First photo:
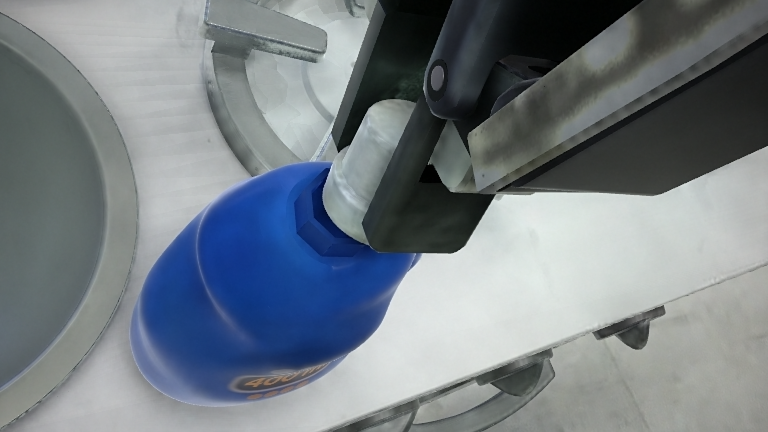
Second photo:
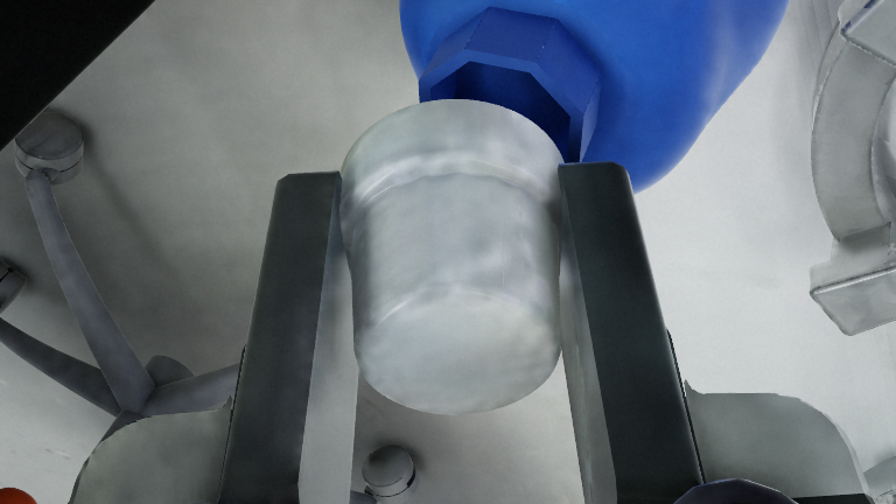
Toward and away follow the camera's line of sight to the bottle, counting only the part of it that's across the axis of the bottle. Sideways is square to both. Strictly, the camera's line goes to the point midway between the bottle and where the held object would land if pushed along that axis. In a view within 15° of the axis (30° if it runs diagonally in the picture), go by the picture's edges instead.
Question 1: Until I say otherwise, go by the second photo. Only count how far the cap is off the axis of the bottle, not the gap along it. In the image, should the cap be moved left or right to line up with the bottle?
Right

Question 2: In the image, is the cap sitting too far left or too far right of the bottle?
Left

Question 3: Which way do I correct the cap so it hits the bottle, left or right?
right

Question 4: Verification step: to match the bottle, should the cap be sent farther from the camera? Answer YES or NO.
NO

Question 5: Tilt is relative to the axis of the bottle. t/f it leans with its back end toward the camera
true

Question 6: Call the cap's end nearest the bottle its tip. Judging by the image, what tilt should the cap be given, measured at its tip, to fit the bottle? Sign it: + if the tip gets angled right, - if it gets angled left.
20.2°

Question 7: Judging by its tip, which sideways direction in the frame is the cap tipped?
Left

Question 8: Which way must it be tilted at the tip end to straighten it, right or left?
right
